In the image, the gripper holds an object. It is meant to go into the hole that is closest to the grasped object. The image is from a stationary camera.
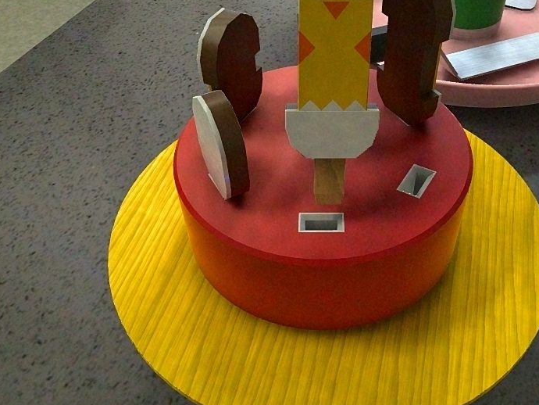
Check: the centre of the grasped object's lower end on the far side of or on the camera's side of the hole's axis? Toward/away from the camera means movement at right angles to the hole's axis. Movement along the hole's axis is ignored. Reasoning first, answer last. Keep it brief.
Lower end at [328, 203], hole at [321, 222]
Gap along the axis ≈ 6.6 mm
Pushed straight in, it lands at [328, 218]
Its miss has a component of 3.9 px away from the camera
Scale that way ≈ 2.41 px/mm
Offset = 3.9 / 2.41 = 1.6 mm
Answer: far side
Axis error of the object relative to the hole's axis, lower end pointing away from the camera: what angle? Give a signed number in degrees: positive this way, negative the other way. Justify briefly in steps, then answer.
If it were straight, the object would be seen about 43° from end-on
It's seen about 65° from end-on
Its back end leans 65 - 43 = 22° away from the camera, so its lower end points towards the camera
Answer: -22
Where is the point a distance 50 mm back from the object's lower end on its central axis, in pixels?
[334, 33]
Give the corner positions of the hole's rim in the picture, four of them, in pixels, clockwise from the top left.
[302, 215], [340, 215], [340, 229], [301, 229]
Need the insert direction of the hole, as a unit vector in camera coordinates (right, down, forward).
[0.05, 0.68, 0.73]
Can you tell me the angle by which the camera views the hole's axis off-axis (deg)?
42°
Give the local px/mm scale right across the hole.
3.2
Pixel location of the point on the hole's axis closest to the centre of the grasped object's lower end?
[321, 207]
